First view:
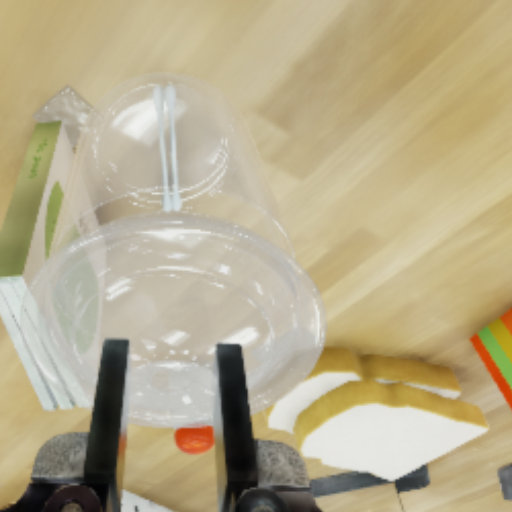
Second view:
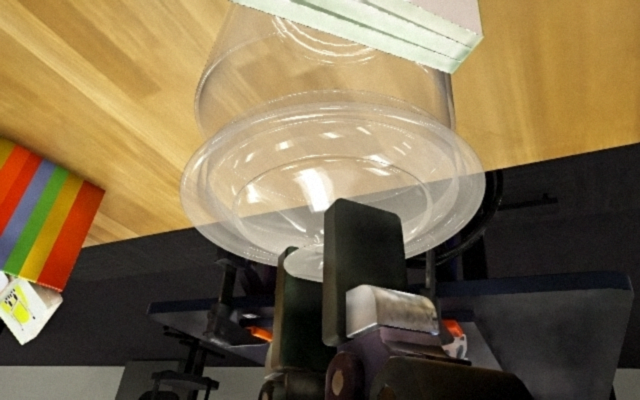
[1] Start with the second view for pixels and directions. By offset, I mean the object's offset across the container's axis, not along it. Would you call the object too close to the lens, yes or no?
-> No
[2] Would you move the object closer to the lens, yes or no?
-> Yes
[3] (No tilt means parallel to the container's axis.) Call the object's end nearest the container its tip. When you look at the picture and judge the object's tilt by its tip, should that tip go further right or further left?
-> The tip should go further right.
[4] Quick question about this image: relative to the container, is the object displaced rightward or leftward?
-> It's displaced rightward.
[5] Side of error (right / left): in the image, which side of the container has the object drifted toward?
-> Right
